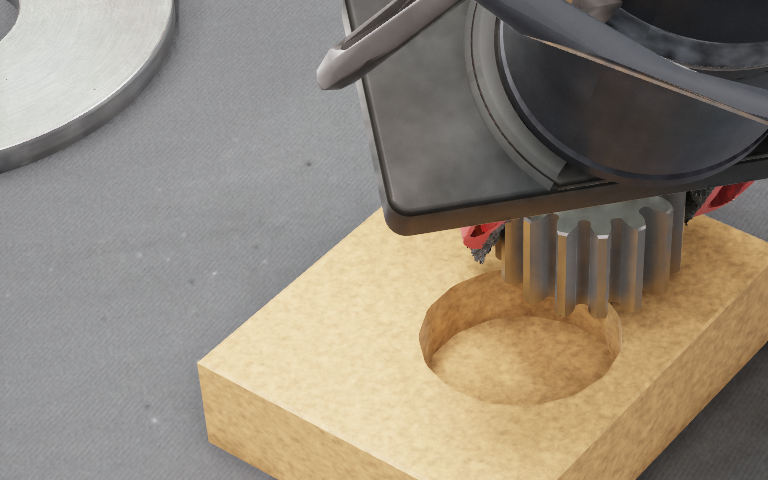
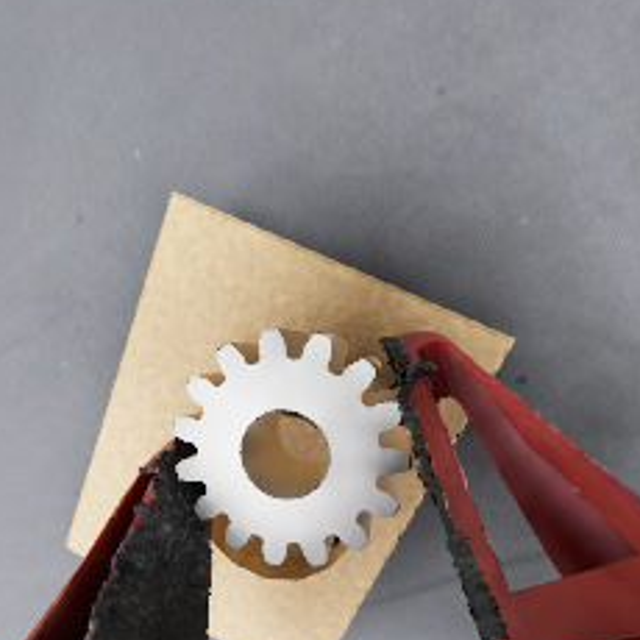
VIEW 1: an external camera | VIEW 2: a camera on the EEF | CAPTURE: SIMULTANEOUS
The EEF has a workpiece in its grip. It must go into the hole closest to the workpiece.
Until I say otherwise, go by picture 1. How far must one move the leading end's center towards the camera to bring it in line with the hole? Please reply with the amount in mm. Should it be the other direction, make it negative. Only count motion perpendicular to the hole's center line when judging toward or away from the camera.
17.6
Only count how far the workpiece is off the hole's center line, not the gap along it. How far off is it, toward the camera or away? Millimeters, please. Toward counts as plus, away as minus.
-17.6 mm
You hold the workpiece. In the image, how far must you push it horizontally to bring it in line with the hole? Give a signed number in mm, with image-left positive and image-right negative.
+15.7 mm
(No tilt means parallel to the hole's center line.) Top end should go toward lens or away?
away
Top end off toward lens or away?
toward
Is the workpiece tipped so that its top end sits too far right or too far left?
right
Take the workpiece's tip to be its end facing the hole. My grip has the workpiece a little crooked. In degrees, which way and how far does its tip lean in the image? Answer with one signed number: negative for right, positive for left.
2°
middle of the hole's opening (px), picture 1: (520, 334)
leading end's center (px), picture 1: (588, 255)
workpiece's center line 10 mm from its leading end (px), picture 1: (589, 223)
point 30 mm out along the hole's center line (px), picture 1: (517, 232)
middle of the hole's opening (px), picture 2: (273, 500)
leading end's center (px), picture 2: (311, 429)
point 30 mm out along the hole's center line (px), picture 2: (226, 547)
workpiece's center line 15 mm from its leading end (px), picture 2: (296, 443)
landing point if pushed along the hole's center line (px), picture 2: (318, 424)
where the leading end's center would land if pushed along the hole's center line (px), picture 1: (588, 281)
